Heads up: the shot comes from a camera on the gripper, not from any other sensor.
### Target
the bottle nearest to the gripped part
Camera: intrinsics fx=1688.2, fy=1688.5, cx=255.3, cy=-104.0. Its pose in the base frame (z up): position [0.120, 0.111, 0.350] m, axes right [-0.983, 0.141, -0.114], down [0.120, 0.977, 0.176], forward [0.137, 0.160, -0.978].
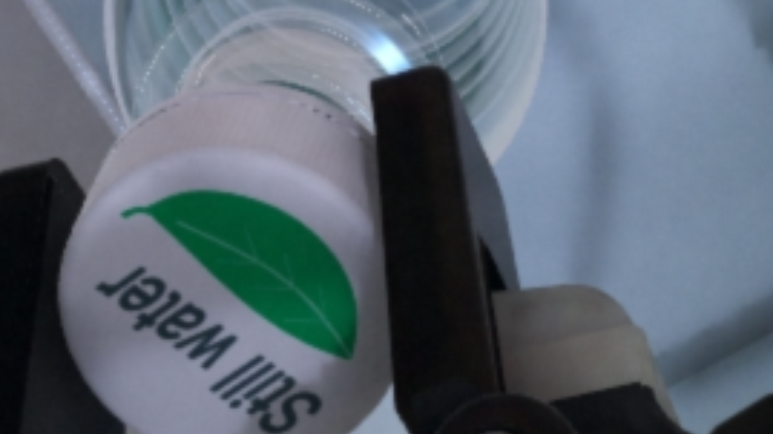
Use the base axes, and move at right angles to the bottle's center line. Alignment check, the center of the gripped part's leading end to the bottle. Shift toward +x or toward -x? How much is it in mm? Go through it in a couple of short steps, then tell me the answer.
Move to the right ≈ 0.3 mm, along [-0.91, 0.41, 0.00]
Move further from the camera ≈ -3.9 mm, along [0.41, 0.91, 0.00]
x: 0.3 × -0.91 + -3.9 × 0.41 = -1.9 mm
Answer: -x, 1.9 mm
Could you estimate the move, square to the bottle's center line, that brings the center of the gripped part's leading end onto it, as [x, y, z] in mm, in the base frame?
[-1.9, -3.4, 0.0]
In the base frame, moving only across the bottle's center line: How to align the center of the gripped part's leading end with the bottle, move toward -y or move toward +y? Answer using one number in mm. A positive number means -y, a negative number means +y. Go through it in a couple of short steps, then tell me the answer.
Move to the right ≈ 0.3 mm, along [-0.91, 0.41, 0.00]
Move further from the camera ≈ -3.9 mm, along [0.41, 0.91, 0.00]
y: 0.3 × 0.41 + -3.9 × 0.91 = -3.4 mm
Answer: 3.4
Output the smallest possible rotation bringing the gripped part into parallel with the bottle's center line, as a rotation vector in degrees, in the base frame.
[5, -2, 0]
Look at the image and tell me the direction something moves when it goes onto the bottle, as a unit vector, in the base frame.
[0.00, 0.00, -1.00]
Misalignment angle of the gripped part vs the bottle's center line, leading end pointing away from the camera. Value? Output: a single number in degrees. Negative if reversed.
-5
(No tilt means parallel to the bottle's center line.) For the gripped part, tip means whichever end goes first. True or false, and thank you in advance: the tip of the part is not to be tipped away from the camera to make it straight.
False
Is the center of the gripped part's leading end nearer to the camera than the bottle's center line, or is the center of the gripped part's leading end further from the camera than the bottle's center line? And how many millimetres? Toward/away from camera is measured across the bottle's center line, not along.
Further, 3.9 mm
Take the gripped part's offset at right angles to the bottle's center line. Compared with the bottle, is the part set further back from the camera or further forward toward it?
Further back
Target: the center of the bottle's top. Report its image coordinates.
(272, 187)
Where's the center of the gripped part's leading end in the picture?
(253, 237)
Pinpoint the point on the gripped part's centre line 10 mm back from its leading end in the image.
(237, 287)
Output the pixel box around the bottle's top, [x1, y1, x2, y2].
[145, 62, 401, 308]
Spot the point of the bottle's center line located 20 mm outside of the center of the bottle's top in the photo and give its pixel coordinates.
(248, 265)
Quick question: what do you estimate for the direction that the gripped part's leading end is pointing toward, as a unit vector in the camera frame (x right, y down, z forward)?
[0.14, -0.26, 0.96]
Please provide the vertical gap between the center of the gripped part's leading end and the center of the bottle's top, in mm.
4.4 mm
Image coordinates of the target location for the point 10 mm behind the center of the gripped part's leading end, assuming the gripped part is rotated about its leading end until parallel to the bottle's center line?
(240, 278)
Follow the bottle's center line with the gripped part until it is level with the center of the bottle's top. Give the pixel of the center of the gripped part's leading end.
(258, 221)
